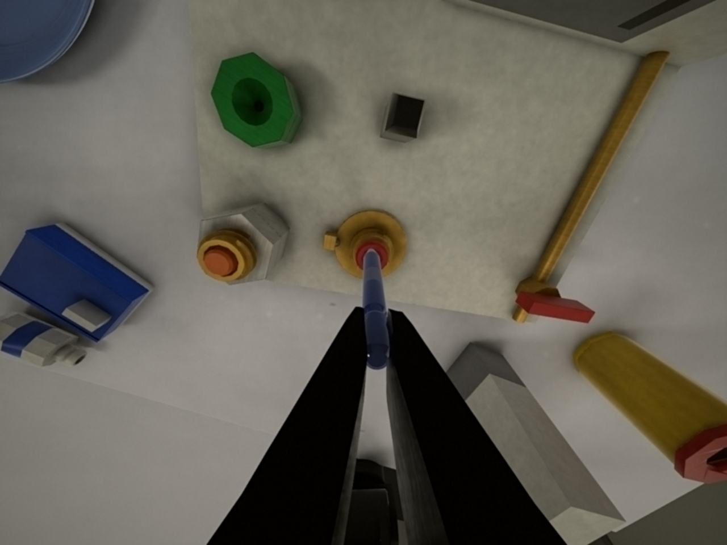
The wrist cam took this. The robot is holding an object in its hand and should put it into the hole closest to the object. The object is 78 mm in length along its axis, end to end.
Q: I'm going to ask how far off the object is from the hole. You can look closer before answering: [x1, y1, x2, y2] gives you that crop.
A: [330, 220, 430, 320]
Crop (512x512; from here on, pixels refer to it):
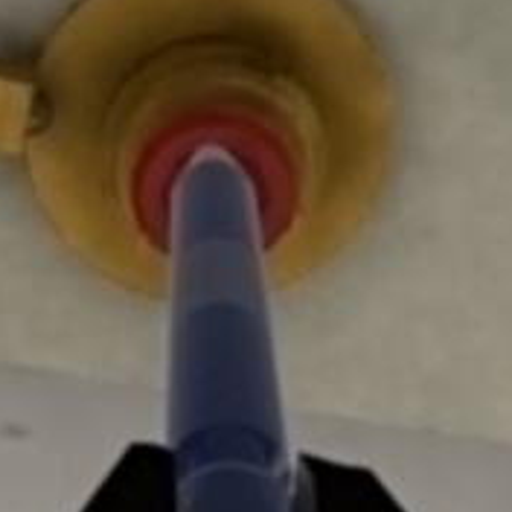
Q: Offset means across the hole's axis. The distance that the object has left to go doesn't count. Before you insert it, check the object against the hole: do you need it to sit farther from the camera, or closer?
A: Farther
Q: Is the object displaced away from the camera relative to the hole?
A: No
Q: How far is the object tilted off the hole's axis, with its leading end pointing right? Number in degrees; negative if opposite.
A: 2
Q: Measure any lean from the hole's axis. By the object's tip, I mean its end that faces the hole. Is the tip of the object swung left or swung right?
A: It's swung right.
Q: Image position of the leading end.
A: [211, 160]
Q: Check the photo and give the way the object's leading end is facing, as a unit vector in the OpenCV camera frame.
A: [0.01, -0.41, 0.91]
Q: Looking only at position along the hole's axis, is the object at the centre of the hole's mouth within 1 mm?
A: No
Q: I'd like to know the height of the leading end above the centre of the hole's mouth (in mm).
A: 3.8 mm
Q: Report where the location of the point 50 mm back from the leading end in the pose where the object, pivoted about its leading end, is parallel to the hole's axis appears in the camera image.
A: [245, 412]
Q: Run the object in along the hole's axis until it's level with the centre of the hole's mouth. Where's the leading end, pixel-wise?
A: [209, 148]
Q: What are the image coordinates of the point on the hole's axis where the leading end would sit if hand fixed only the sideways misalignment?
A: [216, 209]
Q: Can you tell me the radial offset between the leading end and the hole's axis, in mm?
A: 5.4 mm
